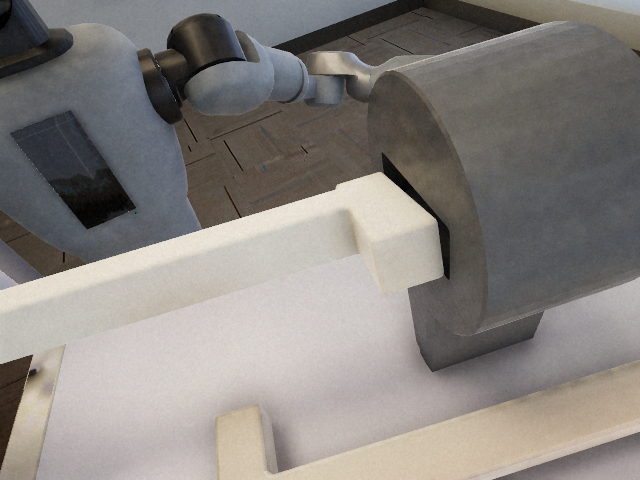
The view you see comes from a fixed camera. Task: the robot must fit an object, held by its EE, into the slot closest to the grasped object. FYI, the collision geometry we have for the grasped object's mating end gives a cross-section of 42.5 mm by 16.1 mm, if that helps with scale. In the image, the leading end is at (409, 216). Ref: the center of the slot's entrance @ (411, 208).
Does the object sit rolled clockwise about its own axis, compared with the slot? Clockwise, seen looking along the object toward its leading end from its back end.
no

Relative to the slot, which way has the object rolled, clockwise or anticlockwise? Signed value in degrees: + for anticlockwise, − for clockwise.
12

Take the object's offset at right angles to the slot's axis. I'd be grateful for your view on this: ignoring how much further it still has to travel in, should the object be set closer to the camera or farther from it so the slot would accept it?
closer

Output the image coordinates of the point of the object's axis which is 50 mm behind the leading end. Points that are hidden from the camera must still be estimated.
(237, 268)

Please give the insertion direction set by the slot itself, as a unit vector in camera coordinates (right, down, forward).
[0.95, -0.30, 0.05]

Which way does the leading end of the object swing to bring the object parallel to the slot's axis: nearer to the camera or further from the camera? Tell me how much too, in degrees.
further, 1 degree

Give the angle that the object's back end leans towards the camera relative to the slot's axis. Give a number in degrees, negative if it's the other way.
-1

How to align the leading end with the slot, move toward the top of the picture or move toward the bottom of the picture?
up

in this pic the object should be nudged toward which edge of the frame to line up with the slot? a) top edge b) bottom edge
a

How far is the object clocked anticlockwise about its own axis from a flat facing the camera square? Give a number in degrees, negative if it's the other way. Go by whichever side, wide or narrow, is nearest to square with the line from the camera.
-27

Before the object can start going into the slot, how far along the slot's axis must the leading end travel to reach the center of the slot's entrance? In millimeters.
0.7 mm

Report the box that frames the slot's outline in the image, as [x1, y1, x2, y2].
[381, 150, 449, 281]

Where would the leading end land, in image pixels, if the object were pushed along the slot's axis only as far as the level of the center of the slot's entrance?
(411, 215)

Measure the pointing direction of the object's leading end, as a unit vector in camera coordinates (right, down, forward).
[0.96, -0.29, 0.03]

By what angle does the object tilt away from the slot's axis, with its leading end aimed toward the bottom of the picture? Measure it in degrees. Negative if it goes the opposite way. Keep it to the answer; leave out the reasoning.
1

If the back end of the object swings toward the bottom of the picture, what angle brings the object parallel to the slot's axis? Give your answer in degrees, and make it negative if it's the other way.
1
